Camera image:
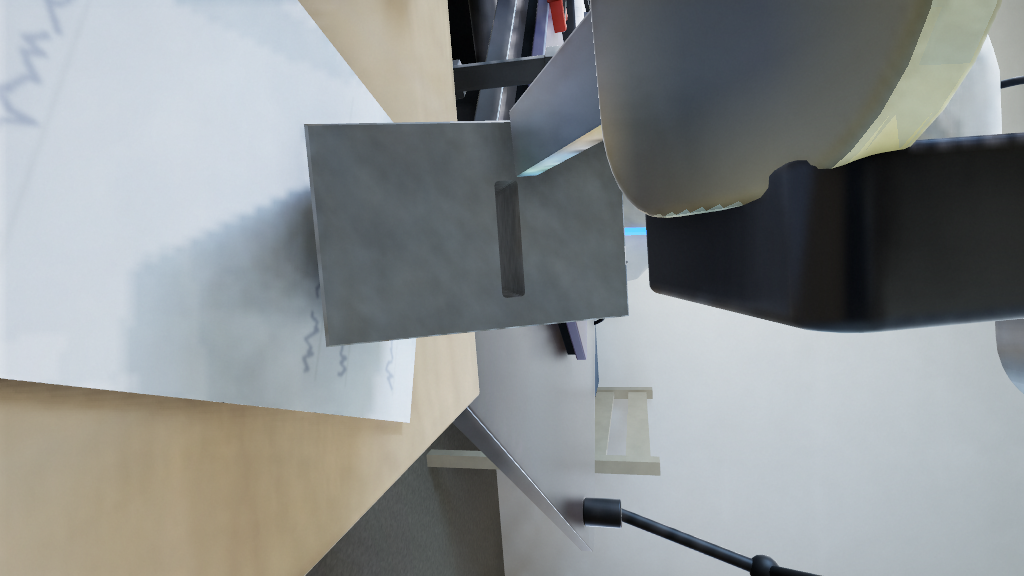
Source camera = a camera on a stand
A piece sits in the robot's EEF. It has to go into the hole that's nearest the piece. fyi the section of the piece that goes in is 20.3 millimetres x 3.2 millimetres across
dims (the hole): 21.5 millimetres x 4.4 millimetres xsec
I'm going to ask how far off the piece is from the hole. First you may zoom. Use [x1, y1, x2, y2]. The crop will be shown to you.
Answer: [300, 0, 810, 510]
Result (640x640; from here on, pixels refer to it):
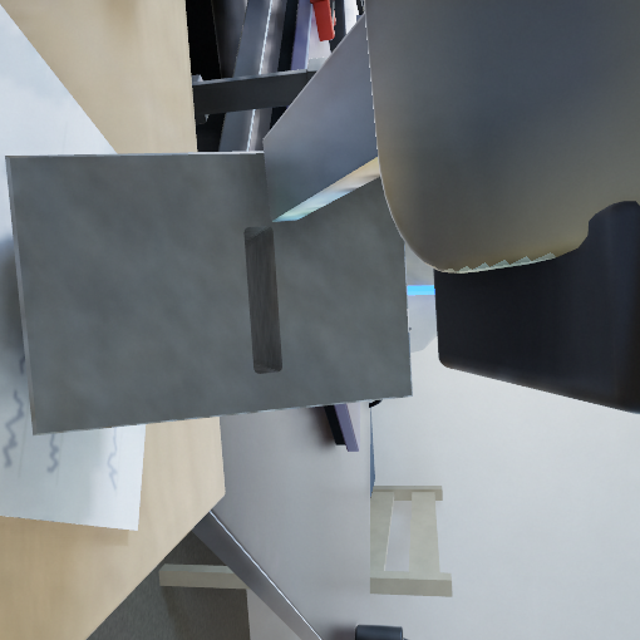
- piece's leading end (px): (280,179)
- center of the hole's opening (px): (263,300)
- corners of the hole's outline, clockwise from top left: (243,227), (272,225), (282,371), (254,374)
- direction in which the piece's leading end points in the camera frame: [-0.21, -0.07, 0.97]
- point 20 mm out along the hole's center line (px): (298,295)
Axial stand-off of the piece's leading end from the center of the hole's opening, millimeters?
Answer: Can't tell exactly when looking along the axis: roughly 25 to 36 mm. A look from the side would settle it.
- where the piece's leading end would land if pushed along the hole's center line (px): (237,219)
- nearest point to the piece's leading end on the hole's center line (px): (315,293)
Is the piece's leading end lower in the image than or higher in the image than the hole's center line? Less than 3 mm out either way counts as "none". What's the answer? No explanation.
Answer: higher
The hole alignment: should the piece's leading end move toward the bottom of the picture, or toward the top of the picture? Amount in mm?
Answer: down, 11.7 mm
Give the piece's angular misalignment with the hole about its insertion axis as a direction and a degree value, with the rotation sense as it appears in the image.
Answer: anticlockwise 2 deg
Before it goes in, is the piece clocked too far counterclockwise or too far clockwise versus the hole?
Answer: counterclockwise
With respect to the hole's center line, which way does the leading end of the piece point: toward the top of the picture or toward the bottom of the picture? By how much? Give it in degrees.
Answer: up, 1 degree
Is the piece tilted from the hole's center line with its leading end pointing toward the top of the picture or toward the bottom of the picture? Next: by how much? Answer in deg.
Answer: up, 1 degree
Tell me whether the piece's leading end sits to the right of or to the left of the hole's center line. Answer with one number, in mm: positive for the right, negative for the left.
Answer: -3.8
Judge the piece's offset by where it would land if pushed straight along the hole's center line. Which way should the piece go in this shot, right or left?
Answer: It should go right.
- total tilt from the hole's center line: 1 degree
